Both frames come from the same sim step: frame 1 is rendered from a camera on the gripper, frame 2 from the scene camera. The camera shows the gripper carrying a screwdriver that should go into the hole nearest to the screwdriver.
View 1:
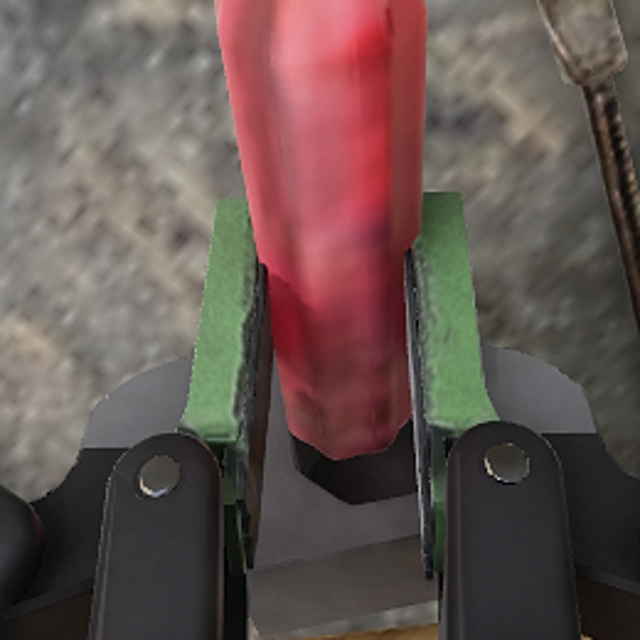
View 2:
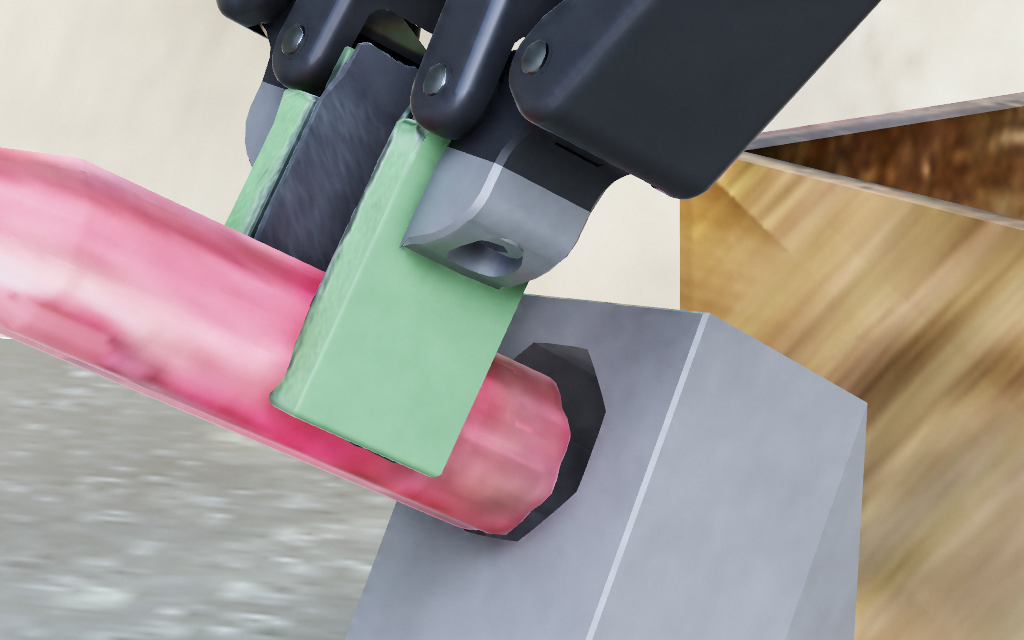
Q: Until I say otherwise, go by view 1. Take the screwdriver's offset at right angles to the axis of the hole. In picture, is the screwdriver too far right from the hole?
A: No
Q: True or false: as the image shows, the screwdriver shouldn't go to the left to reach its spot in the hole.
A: True
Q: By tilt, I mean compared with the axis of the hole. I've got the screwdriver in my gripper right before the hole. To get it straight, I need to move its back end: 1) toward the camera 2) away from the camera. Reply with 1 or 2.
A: 1
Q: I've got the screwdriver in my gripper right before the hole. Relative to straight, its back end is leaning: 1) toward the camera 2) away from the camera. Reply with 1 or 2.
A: 2
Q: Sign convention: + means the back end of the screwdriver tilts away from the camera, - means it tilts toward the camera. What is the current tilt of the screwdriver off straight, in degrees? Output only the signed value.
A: +2.3
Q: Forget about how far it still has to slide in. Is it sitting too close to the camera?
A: No
